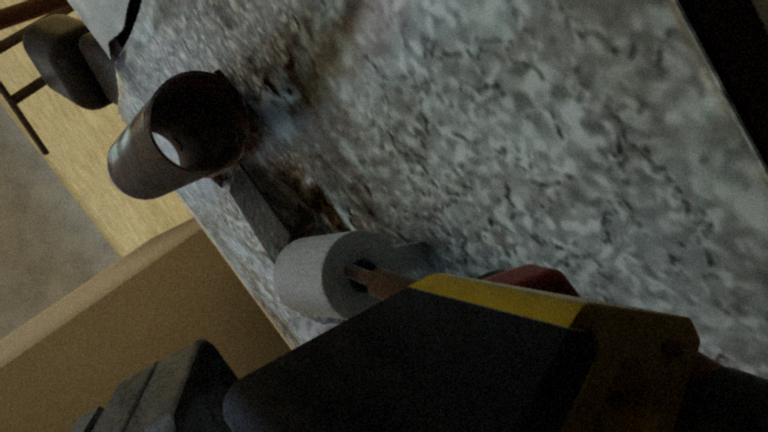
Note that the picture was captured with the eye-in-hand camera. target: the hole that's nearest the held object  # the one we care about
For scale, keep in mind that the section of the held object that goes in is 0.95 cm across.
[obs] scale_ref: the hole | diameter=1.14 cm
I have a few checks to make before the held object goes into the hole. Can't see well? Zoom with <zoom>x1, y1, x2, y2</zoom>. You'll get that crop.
<zoom>280, 210, 400, 330</zoom>
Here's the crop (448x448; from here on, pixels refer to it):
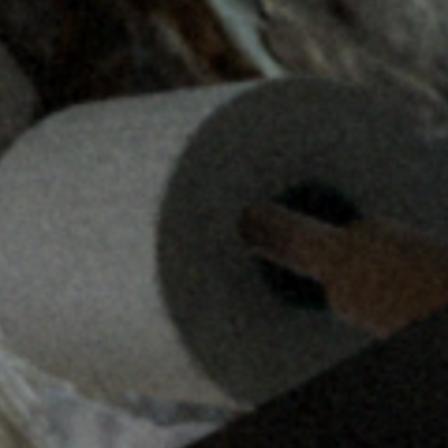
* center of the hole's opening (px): (312, 245)
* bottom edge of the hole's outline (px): (312, 303)
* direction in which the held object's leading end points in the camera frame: [-0.43, -0.07, 0.90]
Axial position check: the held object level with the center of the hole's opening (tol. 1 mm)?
yes
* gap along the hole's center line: 0.7 mm
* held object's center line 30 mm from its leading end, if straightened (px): (381, 214)
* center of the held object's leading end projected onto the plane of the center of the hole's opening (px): (232, 217)
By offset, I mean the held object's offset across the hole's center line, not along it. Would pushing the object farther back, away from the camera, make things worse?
No
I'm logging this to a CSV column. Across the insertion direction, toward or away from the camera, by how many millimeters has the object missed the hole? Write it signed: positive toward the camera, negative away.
8.8
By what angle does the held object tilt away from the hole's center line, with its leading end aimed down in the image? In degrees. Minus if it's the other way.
-9
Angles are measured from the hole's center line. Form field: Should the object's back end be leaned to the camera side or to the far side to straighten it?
The back end should be leaned 3° to the far side.
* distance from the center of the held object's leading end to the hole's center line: 9.2 mm
